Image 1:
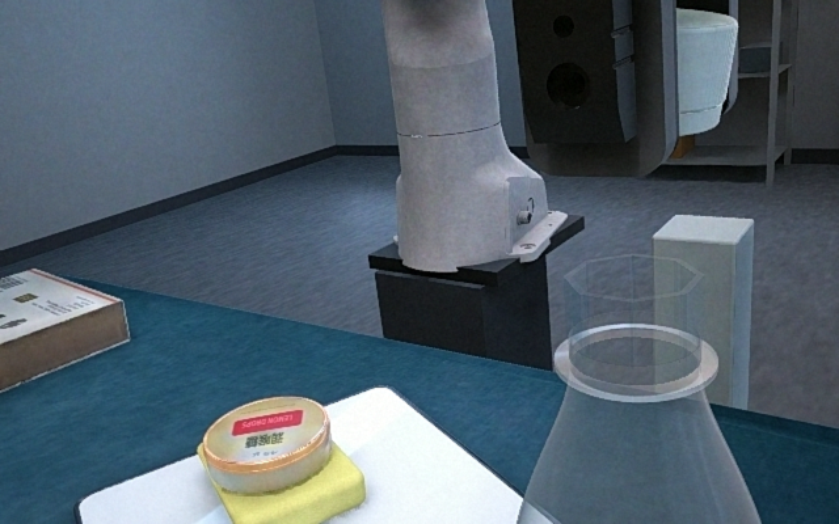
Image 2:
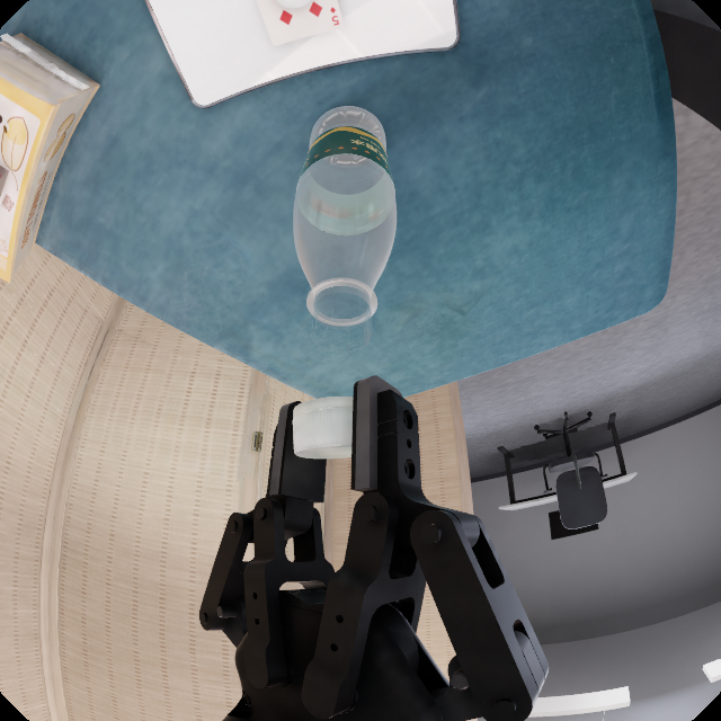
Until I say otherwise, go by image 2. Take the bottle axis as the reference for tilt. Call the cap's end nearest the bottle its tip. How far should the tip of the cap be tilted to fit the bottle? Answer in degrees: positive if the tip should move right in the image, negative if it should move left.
+5°
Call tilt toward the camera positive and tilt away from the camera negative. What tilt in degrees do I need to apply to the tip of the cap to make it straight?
-7°
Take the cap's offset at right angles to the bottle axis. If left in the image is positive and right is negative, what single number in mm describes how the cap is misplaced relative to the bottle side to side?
+1.6 mm
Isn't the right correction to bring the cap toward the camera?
Yes
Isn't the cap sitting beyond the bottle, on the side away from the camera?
Yes
